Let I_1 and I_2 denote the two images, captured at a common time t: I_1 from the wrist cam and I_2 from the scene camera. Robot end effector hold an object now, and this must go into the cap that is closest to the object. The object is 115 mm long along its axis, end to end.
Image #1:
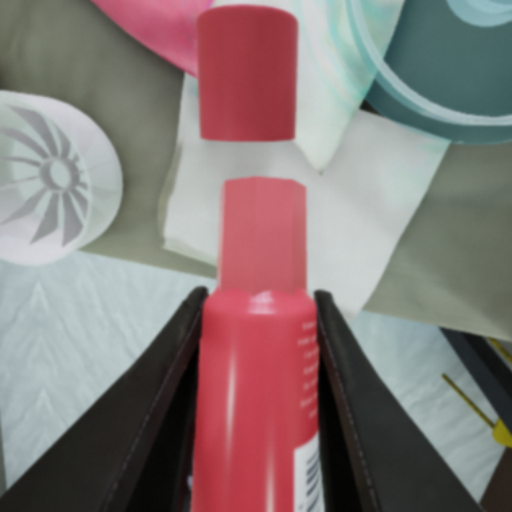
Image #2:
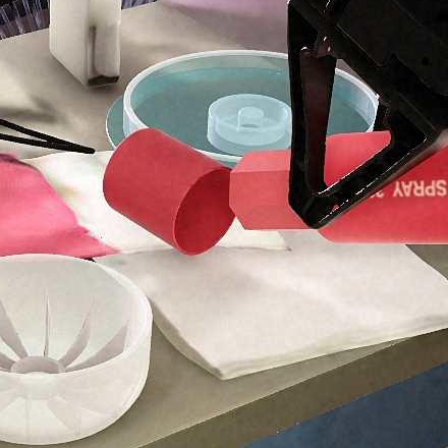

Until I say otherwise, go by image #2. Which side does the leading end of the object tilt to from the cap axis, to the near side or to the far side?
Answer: Far side

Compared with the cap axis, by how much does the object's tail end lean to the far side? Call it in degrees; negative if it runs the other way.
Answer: -14.4

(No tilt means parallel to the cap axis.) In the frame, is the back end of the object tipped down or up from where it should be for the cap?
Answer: up

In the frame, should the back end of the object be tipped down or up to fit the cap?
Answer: down

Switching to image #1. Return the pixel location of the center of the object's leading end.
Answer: (262, 187)

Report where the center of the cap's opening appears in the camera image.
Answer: (248, 137)

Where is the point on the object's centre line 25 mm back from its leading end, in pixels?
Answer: (261, 264)

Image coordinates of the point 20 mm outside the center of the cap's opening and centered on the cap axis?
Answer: (248, 191)

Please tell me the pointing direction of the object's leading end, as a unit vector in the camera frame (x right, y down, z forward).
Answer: [0.02, -0.99, 0.17]

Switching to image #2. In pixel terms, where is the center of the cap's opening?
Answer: (207, 211)

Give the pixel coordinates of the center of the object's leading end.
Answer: (256, 191)

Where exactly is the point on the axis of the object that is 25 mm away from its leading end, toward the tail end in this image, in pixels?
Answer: (312, 190)

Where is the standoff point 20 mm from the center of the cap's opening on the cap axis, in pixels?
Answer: (249, 235)

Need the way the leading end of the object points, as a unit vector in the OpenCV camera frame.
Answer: [-0.64, 0.03, 0.77]

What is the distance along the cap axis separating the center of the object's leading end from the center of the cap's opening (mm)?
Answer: 15.0

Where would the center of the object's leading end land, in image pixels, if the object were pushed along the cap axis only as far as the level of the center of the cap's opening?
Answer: (225, 174)

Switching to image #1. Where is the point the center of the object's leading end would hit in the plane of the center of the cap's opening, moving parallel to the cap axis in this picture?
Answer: (263, 140)

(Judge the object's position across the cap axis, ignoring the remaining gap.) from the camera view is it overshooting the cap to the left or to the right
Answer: to the right

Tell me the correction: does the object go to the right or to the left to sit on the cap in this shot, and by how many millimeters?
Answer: To the left, 5.1 millimeters
